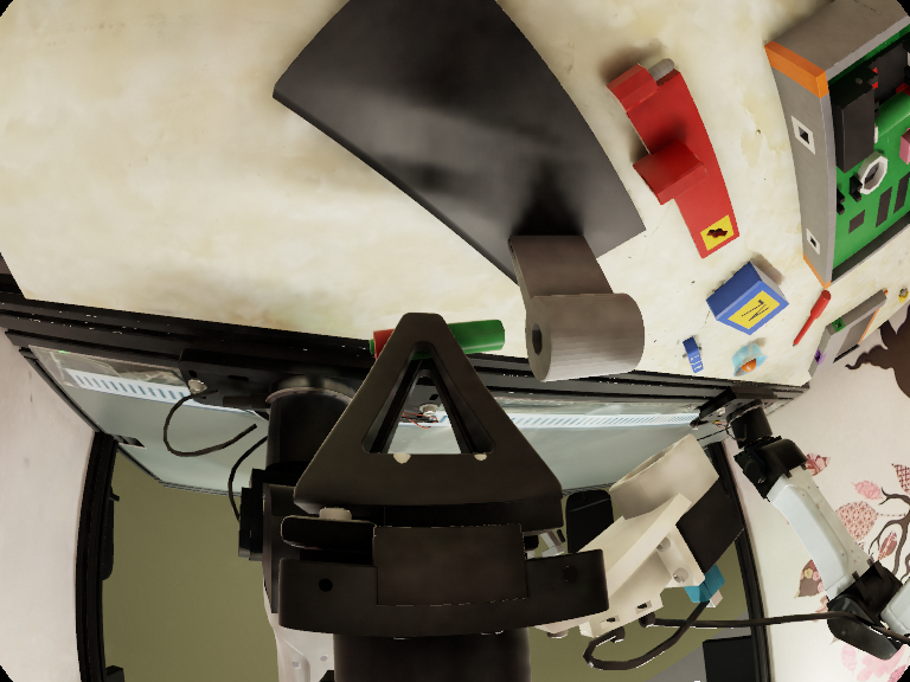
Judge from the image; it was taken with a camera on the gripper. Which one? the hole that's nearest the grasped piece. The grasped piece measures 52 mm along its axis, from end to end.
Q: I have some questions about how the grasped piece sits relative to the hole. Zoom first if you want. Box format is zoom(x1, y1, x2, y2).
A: zoom(430, 270, 580, 420)
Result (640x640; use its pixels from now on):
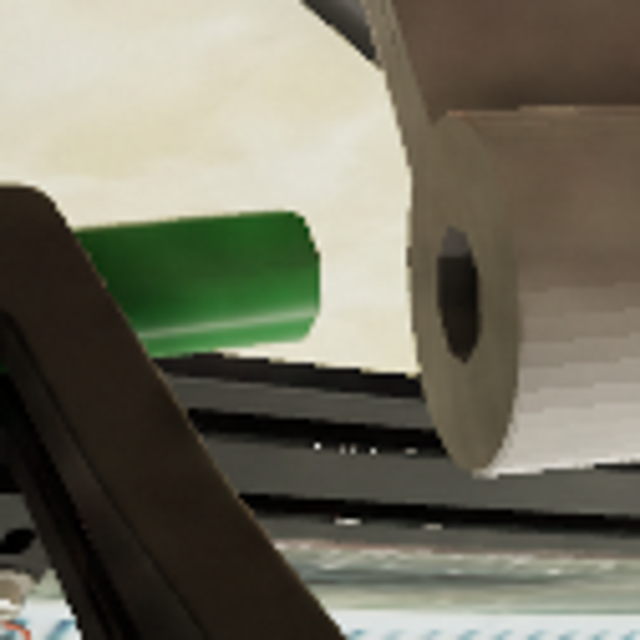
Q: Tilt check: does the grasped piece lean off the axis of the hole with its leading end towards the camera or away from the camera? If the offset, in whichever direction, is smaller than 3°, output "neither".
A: away
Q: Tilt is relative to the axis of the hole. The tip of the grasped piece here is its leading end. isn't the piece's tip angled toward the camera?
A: no
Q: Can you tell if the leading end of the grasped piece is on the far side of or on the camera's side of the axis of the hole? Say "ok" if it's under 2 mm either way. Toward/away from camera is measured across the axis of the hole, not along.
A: ok
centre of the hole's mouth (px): (458, 294)
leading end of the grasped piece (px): (299, 273)
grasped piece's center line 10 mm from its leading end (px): (199, 283)
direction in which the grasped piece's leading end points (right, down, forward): [0.97, -0.10, 0.24]
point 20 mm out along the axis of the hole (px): (256, 309)
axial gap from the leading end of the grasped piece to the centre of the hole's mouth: 15.7 mm
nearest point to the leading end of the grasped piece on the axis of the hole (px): (300, 306)
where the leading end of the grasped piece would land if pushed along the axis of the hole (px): (458, 262)
